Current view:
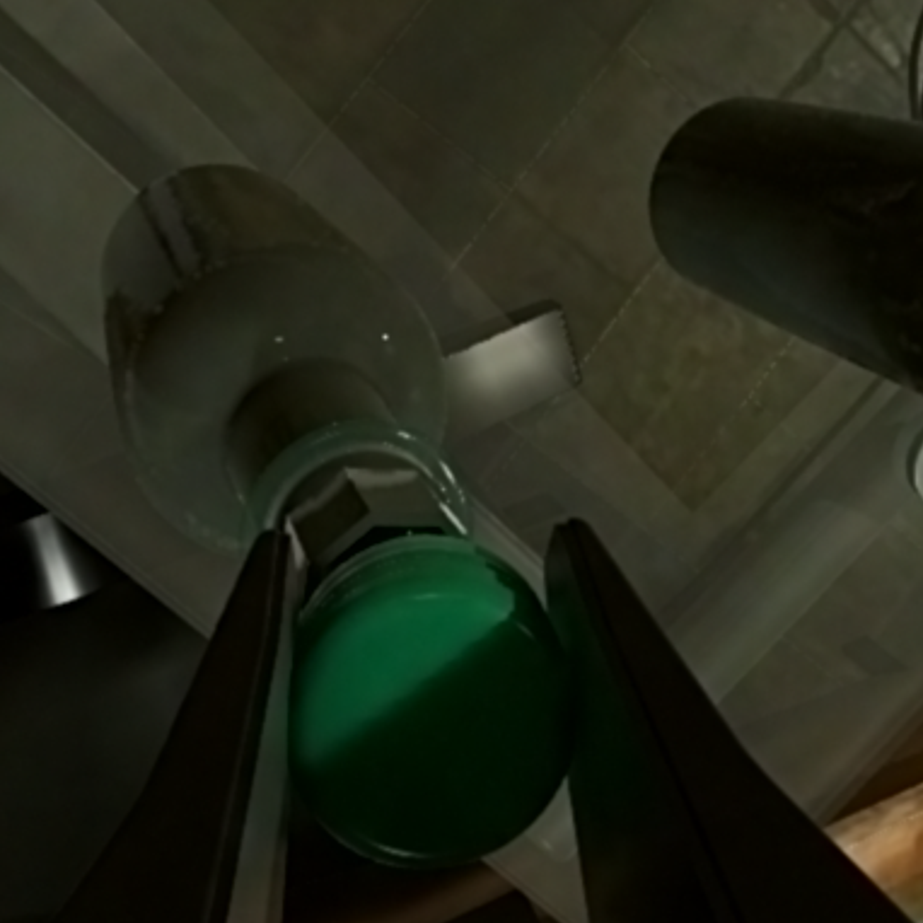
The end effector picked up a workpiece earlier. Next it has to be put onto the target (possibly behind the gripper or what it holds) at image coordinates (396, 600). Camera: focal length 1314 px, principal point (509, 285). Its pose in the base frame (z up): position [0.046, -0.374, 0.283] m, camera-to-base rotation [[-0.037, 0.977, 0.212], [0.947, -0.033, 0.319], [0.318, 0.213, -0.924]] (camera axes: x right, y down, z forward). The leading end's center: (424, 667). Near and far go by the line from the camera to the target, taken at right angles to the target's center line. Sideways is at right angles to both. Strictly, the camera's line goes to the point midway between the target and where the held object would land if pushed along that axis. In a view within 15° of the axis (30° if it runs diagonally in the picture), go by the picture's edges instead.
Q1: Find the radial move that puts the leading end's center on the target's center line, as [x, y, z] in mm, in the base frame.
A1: [-3.5, -1.0, 0.0]
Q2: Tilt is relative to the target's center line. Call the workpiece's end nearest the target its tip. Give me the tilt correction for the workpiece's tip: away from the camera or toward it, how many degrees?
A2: Toward the camera, 15°
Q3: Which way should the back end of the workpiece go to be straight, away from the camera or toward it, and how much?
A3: Away from the camera, 15 degrees.
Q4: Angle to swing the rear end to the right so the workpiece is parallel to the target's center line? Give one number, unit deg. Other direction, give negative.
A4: 6
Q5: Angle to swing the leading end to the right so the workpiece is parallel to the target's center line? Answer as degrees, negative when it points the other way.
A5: -6
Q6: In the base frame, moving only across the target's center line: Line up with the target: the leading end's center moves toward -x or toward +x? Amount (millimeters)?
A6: 4 mm -x
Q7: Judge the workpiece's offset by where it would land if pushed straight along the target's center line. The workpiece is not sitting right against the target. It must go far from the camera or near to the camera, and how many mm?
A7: Near to the camera, by 4 mm.
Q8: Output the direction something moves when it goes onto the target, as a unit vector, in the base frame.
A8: [0.00, 0.00, -1.00]
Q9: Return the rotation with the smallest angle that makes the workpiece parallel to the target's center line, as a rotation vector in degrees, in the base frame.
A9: [-12, 11, 0]
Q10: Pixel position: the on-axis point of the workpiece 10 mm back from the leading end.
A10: (429, 703)
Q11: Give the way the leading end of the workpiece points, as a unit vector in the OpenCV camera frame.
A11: [-0.11, -0.03, 0.99]
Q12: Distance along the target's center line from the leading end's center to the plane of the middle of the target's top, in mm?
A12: 7 mm
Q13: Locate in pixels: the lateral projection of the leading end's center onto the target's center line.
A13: (415, 634)
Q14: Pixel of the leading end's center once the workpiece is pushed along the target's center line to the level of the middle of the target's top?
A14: (405, 631)
